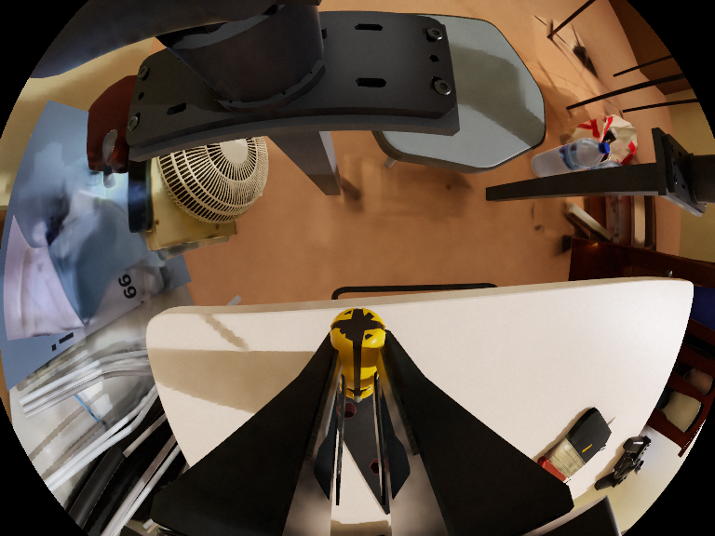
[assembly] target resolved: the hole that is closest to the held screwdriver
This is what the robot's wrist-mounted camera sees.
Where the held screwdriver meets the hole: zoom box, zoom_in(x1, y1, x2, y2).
zoom_in(320, 350, 420, 450)
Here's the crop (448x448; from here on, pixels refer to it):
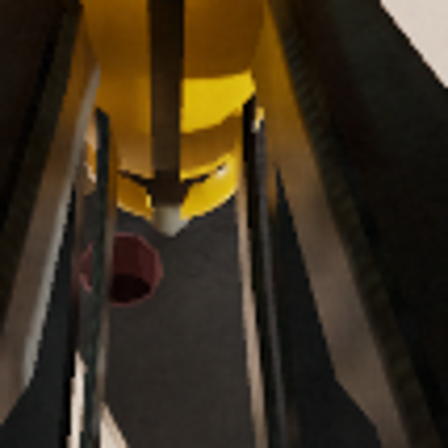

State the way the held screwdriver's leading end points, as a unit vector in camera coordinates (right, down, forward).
[0.00, 0.73, 0.68]

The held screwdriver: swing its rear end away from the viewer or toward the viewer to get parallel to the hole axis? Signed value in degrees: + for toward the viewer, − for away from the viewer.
-2

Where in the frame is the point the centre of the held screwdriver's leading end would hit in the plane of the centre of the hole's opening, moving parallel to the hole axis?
(167, 227)

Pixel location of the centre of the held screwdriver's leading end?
(168, 222)

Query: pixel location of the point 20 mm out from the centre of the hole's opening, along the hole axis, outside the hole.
(114, 211)

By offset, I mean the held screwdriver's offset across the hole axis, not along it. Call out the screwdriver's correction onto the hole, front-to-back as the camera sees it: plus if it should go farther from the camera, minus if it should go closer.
-5.2 mm

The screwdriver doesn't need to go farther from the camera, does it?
No, it doesn't.

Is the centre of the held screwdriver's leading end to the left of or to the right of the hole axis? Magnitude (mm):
5.7 mm right

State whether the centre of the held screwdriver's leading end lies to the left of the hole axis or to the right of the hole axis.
right

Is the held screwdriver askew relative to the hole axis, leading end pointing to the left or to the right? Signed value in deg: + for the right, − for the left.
1

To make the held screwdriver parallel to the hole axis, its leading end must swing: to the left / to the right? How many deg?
1° left

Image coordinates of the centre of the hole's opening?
(120, 269)
